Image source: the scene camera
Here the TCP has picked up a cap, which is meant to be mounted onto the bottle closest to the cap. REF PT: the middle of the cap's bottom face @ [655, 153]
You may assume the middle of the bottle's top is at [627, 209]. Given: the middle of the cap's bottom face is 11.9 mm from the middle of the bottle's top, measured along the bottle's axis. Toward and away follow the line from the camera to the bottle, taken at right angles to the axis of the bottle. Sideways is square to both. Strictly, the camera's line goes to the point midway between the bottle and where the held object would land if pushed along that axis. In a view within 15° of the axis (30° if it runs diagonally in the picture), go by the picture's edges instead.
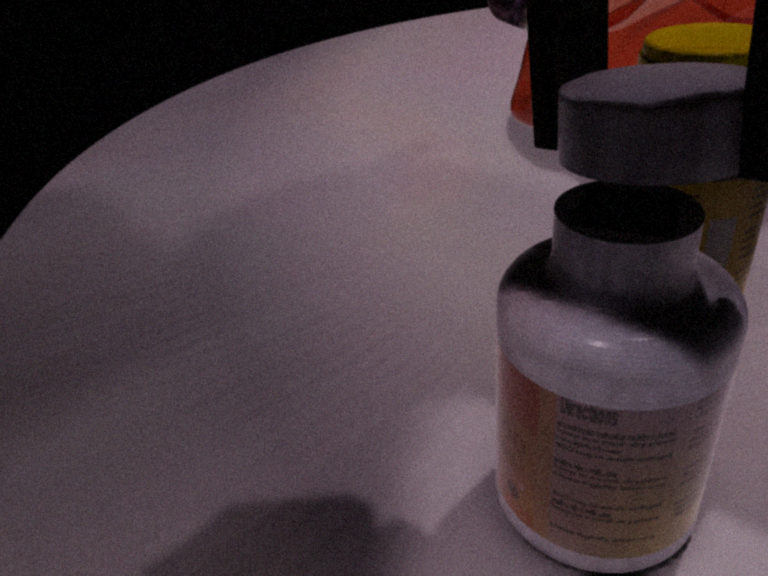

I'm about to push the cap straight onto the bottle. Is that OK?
Not yet. Swing the cap's rear end 3.6 degrees to the right and 4.4 degrees nearer to the camera, pivoting on its leading end. Shift the cap 4.0 mm to the left and 3.0 mm nearer to the camera. Then slide it straight on.
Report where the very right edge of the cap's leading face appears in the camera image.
[762, 152]
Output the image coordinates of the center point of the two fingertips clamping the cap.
[663, 150]
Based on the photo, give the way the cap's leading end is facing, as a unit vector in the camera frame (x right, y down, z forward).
[0.12, 0.88, 0.46]
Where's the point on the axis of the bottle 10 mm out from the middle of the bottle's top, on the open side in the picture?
[632, 166]
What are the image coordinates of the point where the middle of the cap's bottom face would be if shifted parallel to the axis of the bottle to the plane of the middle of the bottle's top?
[647, 204]
